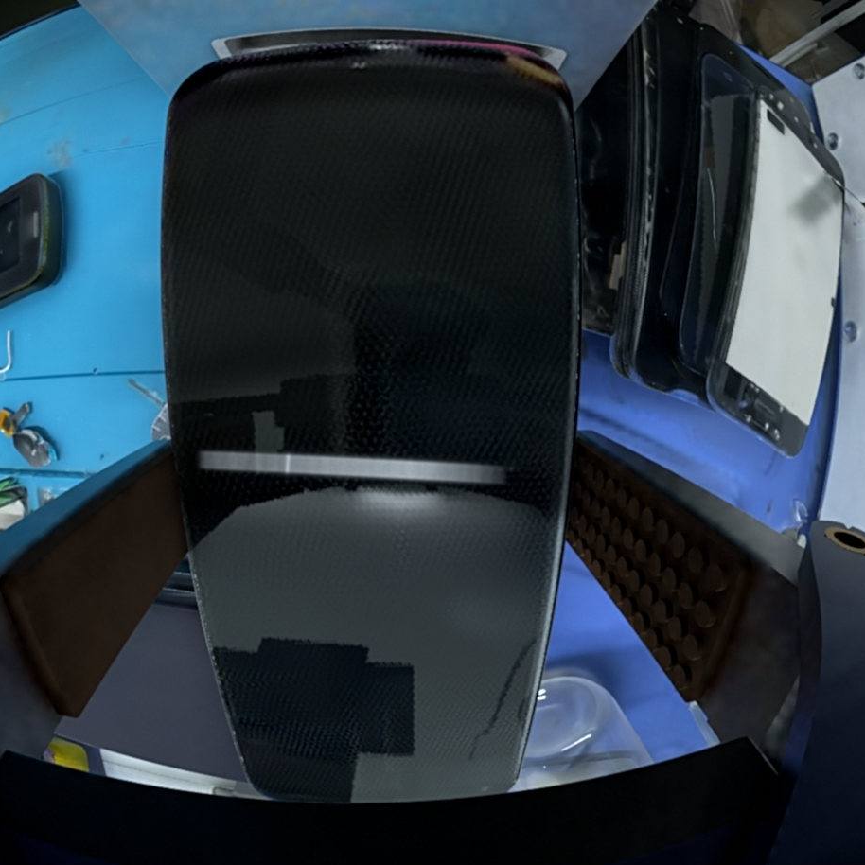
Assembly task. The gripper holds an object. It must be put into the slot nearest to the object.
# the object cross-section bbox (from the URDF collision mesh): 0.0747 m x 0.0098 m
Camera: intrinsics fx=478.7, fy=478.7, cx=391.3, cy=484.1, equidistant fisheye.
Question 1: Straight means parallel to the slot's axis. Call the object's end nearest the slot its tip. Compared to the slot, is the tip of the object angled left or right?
Left.
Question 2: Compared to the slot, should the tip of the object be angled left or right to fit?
Right.
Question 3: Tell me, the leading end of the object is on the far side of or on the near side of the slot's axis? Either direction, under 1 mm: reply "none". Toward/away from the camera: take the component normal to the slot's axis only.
Near side
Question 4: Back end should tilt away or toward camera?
toward
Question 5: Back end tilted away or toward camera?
away
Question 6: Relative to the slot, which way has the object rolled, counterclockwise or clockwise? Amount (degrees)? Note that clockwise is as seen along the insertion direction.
Clockwise, 1°
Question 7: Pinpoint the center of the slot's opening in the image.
(386, 42)
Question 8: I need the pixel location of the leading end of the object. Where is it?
(369, 50)
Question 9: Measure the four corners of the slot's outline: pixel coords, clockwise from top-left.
(222, 39), (554, 49), (542, 73), (235, 62)
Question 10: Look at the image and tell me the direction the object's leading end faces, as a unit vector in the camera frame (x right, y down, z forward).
[-0.01, -0.96, -0.29]
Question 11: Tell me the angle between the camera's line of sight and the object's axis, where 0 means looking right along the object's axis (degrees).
55°
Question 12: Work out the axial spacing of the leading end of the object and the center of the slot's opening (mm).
16.9 mm
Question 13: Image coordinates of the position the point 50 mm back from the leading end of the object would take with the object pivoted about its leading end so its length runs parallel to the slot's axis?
(348, 288)
